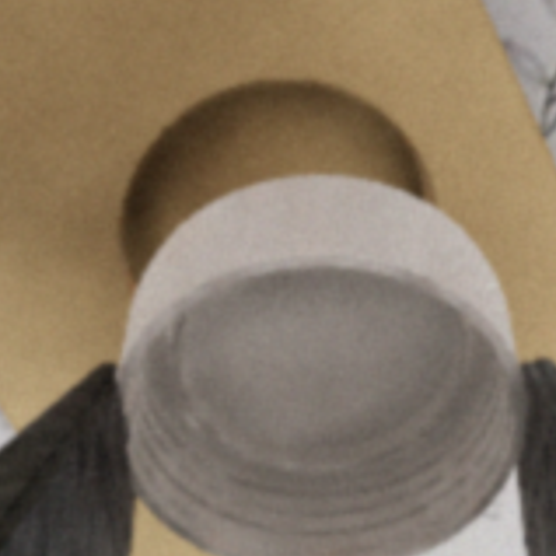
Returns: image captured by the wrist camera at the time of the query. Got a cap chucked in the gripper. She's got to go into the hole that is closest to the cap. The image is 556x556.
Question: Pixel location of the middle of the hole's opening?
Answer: [283, 238]
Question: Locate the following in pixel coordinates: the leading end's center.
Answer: [320, 329]
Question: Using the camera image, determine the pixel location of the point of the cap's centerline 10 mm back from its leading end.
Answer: [320, 387]
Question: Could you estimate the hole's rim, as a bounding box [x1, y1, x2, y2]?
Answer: [118, 79, 439, 387]
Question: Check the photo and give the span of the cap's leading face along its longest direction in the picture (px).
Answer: 369
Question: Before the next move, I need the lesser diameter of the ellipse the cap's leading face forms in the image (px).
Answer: 298
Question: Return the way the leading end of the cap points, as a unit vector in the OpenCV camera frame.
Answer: [-0.07, -0.55, 0.83]
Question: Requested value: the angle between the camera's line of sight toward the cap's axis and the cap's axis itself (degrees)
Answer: 36
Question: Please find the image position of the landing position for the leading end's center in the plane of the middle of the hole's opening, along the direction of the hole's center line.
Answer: [284, 242]
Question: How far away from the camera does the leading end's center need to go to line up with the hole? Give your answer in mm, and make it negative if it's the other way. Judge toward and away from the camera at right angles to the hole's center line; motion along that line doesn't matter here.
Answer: -0.6
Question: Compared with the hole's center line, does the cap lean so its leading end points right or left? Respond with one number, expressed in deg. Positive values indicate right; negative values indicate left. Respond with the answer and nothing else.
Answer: 13
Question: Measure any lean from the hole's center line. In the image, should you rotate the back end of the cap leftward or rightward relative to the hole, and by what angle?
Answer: Rightward, 13°
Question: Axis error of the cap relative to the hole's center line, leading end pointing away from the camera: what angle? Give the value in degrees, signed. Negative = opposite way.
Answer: -12
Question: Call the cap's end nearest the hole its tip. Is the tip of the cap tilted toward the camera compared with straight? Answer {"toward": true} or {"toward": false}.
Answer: {"toward": true}
